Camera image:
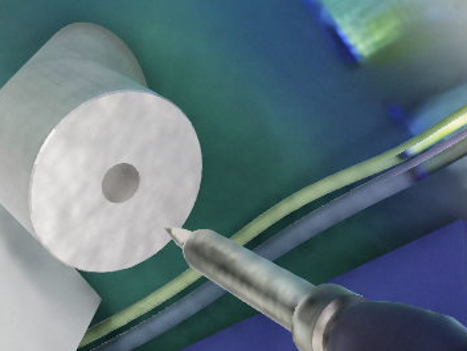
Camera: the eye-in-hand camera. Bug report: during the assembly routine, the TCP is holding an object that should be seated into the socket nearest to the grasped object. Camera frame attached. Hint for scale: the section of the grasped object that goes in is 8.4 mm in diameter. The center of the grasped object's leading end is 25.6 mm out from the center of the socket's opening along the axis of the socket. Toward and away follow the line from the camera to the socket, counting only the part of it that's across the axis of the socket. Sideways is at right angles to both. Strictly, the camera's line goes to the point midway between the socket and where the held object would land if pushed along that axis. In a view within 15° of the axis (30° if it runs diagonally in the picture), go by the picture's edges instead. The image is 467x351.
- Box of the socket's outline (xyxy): [101, 162, 139, 203]
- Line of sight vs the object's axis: 30°
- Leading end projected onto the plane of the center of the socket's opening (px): [114, 189]
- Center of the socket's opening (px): [120, 183]
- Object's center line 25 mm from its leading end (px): [222, 261]

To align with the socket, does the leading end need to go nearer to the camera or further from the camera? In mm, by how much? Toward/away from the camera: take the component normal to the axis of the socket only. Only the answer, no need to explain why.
0 mm
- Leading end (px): [166, 228]
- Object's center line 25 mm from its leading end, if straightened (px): [227, 274]

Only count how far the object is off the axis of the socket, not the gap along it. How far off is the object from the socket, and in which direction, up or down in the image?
2 mm down

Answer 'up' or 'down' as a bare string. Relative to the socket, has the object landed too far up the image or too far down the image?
down

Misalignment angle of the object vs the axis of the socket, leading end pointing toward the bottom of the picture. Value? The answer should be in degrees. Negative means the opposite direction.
3
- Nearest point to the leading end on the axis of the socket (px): [172, 221]

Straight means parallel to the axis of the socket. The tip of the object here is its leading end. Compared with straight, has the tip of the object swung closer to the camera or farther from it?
farther
